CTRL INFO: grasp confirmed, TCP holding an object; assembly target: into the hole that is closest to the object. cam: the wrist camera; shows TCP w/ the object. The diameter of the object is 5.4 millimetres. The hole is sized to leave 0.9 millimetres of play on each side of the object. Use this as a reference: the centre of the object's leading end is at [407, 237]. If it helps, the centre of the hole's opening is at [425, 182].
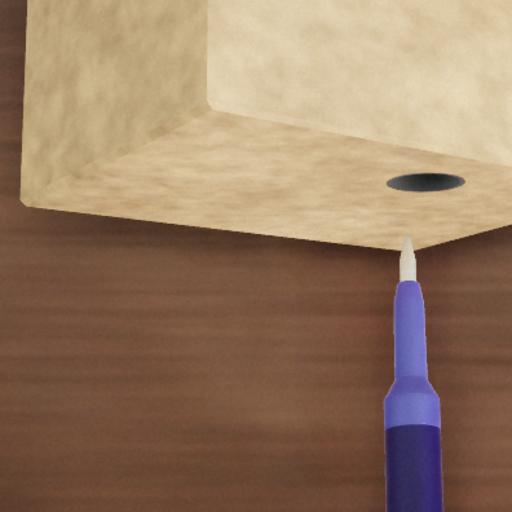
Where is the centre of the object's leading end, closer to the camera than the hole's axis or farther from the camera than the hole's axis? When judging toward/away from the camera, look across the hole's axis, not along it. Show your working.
Leading end at [407, 237], hole at [425, 182]
Gap along the axis ≈ 5.0 mm
Pushed straight in, it lands at [405, 189]
Its miss has a component of 6.3 px farther from the camera
Scale that way ≈ 2.38 px/mm
Offset = 6.3 / 2.38 = 2.6 mm
Answer: farther
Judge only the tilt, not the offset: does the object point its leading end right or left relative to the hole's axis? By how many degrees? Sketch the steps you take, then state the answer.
Leading end at [407, 237]
20 mm back along its center line: [412, 430]
If it were straight, that would be at [412, 436]
The difference has a component of 0.5 px right
At about 10.31 px/mm, that's 0.5 / 10.31 = 0.0 mm
Its tail end leans asin(0.0 / 20) = 0° that way
Answer: 0 degrees
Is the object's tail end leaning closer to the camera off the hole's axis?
yes
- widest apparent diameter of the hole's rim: 71 px
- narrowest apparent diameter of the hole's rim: 17 px
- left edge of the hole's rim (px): [390, 183]
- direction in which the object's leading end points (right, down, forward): [-0.05, -0.93, 0.38]
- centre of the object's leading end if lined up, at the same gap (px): [427, 231]
